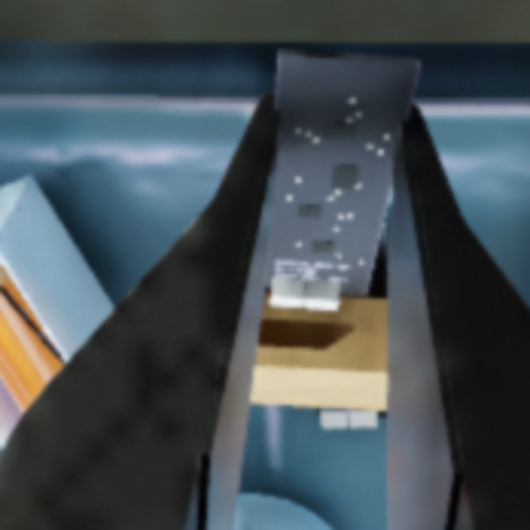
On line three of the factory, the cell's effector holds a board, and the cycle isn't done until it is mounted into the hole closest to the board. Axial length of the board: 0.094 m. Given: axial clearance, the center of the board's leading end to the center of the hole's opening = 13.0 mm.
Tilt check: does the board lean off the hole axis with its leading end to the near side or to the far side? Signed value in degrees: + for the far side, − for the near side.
1
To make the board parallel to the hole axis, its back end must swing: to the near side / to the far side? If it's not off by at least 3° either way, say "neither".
neither
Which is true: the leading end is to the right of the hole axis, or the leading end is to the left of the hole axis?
right
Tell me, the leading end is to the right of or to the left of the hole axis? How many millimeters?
right, 2.9 mm
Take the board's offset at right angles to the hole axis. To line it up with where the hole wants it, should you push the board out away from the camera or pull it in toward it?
Pull in
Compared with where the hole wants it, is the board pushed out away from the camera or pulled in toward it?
Pushed out
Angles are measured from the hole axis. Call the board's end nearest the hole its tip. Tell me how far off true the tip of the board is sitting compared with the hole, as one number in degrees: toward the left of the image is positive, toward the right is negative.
4°
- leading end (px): x=315, y=298
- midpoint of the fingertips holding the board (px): x=342, y=132
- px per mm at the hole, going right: 5.0
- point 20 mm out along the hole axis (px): x=300, y=299
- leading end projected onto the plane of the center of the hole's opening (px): x=317, y=321
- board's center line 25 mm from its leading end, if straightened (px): x=311, y=249
